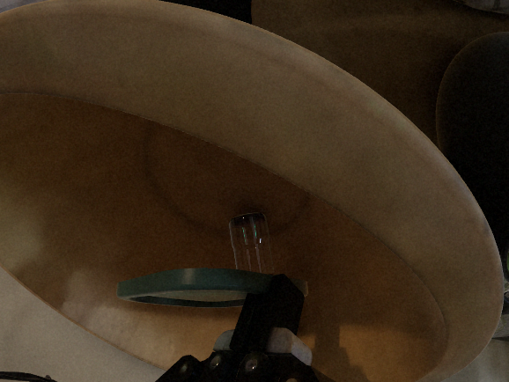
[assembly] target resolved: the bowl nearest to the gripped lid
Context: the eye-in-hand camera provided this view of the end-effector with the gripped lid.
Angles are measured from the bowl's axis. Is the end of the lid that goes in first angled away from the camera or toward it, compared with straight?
toward
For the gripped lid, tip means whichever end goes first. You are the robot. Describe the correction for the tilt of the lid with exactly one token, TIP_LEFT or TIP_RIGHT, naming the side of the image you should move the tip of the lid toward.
TIP_RIGHT
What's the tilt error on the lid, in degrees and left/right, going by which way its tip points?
21° left
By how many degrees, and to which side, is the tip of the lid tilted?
21° to the left
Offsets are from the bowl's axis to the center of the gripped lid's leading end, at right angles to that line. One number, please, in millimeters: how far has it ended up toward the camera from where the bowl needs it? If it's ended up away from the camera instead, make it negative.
+18 mm
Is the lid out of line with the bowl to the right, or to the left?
right
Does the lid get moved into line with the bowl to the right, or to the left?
left
